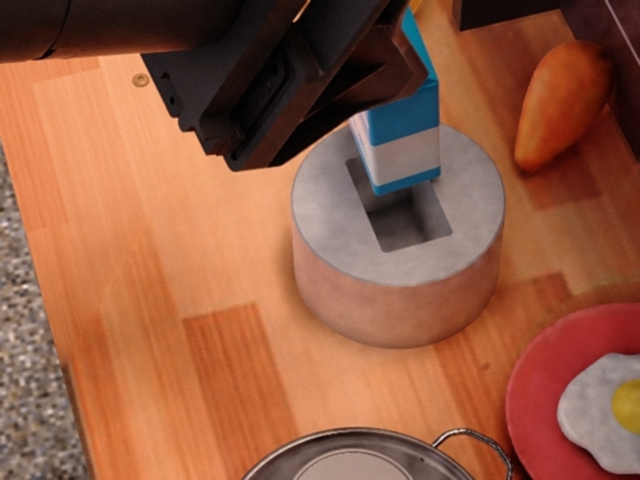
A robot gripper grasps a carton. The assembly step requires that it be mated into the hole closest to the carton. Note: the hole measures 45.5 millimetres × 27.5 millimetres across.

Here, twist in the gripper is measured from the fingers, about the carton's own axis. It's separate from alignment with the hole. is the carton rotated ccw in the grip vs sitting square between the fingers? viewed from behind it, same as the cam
no

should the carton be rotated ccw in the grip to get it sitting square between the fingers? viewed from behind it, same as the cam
yes

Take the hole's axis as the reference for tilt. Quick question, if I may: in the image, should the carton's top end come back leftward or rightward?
It should come back 2° rightward.

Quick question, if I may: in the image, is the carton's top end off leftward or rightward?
It is off 2° leftward.

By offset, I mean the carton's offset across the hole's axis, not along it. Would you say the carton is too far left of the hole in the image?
Yes

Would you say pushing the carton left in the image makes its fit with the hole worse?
Yes

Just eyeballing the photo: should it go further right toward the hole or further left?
It should go further right.

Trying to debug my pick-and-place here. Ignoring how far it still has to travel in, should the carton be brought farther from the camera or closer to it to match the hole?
Closer

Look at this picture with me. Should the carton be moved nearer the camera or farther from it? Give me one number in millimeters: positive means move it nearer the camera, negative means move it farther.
+23.3 mm

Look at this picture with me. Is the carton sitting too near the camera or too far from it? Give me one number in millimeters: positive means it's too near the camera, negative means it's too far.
-23.3 mm

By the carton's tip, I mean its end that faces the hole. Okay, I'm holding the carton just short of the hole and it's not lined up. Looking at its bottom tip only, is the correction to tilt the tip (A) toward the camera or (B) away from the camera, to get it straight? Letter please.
A

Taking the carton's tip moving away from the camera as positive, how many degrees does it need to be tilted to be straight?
-12°
